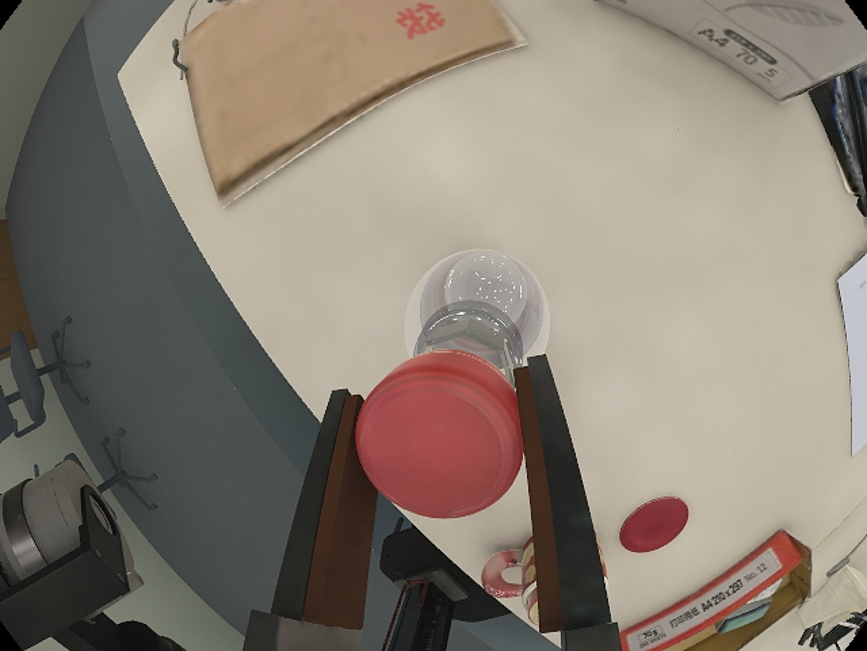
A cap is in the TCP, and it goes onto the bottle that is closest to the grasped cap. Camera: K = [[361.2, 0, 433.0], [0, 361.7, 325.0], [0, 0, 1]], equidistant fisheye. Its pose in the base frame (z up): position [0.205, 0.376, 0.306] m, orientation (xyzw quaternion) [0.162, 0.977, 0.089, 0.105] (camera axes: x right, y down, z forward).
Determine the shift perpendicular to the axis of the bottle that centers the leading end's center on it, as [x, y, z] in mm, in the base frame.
[-2.7, -3.2, 0.0]
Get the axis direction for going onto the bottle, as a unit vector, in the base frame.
[0.00, 0.00, -1.00]
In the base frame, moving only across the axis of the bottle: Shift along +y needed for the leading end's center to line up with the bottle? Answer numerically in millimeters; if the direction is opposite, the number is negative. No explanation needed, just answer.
-3.2
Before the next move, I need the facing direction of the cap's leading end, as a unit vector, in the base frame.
[0.01, 0.09, -1.00]
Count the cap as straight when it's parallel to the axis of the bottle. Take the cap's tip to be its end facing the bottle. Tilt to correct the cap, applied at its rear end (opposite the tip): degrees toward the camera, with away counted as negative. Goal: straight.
-5°
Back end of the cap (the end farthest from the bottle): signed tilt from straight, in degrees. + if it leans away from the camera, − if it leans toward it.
-5°
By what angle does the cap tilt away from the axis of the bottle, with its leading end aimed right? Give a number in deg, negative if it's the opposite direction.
2
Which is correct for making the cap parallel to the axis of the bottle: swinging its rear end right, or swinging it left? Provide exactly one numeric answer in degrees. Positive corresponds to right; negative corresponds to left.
2
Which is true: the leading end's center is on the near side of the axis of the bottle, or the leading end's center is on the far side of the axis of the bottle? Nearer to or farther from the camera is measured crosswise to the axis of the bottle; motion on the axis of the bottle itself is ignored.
far side
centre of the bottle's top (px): (461, 382)
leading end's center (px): (449, 418)
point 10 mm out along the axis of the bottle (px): (457, 398)
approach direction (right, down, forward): [0.18, -0.21, 0.96]
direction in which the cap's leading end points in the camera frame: [0.19, -0.12, 0.97]
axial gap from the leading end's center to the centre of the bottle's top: 12.5 mm
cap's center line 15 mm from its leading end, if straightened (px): (437, 454)
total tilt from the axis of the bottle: 5 degrees
